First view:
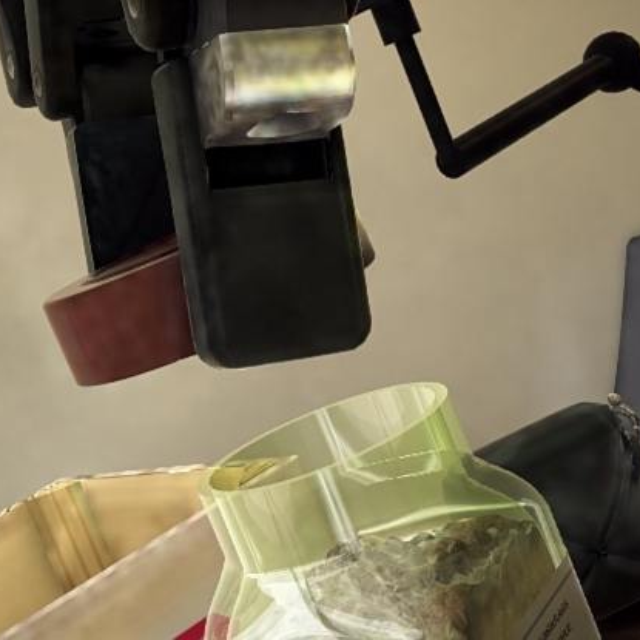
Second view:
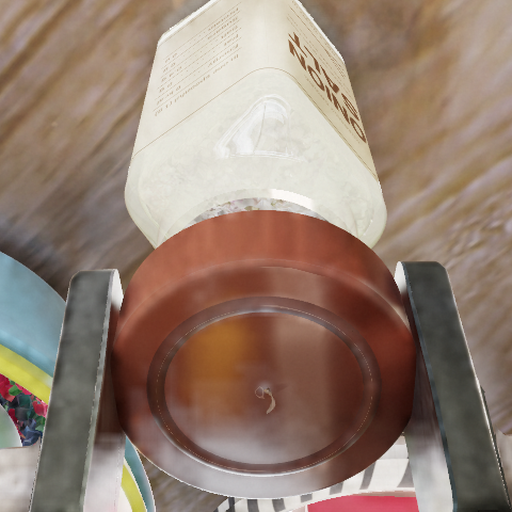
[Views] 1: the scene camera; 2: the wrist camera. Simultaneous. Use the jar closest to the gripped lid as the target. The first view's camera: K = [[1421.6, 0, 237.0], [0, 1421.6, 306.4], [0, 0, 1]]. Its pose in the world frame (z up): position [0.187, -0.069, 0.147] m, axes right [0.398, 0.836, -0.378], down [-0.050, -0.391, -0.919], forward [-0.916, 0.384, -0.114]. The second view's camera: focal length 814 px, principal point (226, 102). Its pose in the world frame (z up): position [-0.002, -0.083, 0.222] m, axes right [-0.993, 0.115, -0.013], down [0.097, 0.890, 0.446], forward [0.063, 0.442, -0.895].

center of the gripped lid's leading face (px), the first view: (226, 318)
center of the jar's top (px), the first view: (320, 437)
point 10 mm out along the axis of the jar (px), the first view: (294, 373)
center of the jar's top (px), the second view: (258, 277)
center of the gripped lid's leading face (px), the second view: (261, 331)
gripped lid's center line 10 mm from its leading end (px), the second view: (263, 379)
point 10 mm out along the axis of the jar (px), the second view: (260, 314)
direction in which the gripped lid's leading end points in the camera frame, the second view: [0.01, -0.43, 0.90]
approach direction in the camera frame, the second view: [0.01, -0.45, 0.90]
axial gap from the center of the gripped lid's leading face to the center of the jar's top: 21.2 mm
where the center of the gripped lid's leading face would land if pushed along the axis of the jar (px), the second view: (258, 249)
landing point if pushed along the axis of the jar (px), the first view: (282, 456)

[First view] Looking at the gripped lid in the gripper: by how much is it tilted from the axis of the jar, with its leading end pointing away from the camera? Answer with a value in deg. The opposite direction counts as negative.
0

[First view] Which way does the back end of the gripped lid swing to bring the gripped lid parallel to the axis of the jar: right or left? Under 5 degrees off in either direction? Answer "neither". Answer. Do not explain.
neither

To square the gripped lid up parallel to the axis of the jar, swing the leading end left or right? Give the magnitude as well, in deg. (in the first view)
left, 1 degree

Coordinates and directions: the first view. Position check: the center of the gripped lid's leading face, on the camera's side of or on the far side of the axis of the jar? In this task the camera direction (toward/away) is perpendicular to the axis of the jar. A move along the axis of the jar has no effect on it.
camera's side

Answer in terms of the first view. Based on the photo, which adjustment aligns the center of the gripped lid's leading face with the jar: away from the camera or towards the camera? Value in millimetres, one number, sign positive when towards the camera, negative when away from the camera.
-2.0
